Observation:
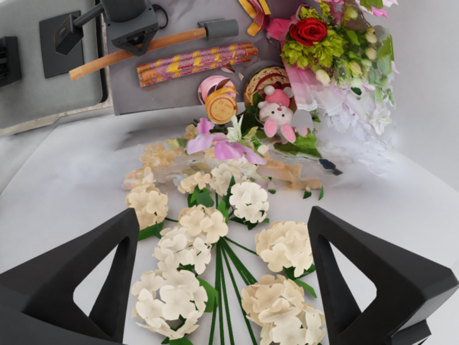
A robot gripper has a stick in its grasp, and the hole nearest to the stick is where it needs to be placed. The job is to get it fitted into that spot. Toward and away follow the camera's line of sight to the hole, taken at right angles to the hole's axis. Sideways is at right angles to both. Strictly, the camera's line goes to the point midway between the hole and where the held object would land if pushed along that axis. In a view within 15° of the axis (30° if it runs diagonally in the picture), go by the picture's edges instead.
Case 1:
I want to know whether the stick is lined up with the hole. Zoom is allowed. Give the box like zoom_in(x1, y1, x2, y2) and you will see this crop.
zoom_in(150, 0, 250, 100)
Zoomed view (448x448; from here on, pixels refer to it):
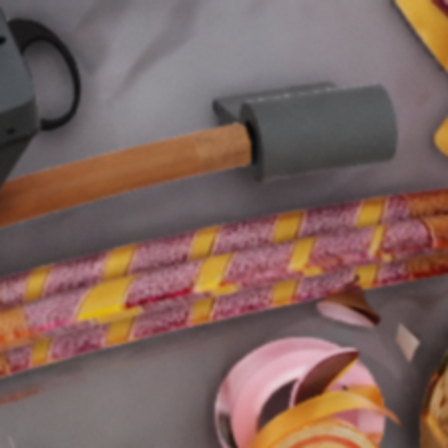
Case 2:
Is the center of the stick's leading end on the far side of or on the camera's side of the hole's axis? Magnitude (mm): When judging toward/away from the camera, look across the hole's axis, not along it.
Hard to tell from this view: somewhere between 15.0 mm to the camera's side and 0.0 mm. I'd look again from closer, or from another side.
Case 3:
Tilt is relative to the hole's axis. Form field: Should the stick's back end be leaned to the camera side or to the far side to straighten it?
The back end should be leaned 7° to the far side.
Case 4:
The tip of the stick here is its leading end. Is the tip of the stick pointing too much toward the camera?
No
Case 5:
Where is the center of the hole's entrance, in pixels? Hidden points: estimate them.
(251,142)
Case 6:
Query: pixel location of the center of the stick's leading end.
(244,143)
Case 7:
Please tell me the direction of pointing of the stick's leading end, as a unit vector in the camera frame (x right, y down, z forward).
[0.88, -0.39, 0.27]
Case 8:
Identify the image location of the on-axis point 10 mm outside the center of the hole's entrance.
(227,146)
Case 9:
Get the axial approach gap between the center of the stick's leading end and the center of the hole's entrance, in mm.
4.2 mm
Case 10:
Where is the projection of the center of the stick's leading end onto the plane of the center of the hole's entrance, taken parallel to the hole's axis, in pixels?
(254,141)
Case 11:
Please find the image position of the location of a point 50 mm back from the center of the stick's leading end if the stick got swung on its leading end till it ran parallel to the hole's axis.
(121,168)
